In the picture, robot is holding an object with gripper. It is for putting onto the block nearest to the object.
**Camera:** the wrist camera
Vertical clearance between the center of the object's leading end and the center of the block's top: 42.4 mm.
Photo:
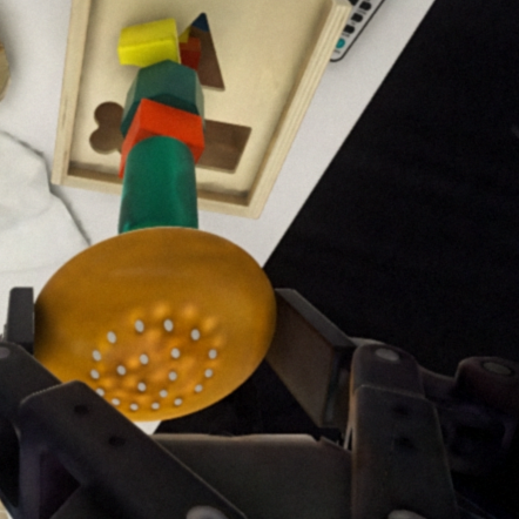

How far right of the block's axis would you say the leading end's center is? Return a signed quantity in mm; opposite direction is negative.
-2.3

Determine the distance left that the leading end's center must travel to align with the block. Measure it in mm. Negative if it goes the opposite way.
-2.3

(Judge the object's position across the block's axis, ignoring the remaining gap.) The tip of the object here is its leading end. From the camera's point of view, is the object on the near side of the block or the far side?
The near side.

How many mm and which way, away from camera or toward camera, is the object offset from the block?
10.8 mm toward the camera.

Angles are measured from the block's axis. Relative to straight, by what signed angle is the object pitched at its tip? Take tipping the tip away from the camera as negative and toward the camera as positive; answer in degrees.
-3.0°

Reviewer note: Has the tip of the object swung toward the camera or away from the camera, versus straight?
The tip has swung 3.0° away from the camera.

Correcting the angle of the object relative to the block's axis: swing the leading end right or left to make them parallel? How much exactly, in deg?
Right, 14.4°

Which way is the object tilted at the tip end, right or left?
Left

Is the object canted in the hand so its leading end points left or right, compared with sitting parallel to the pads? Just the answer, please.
Left
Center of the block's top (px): [157, 254]
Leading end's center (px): [147, 322]
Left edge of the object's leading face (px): [28, 335]
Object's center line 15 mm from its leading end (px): [159, 361]
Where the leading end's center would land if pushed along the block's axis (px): [151, 231]
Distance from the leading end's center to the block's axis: 11.1 mm
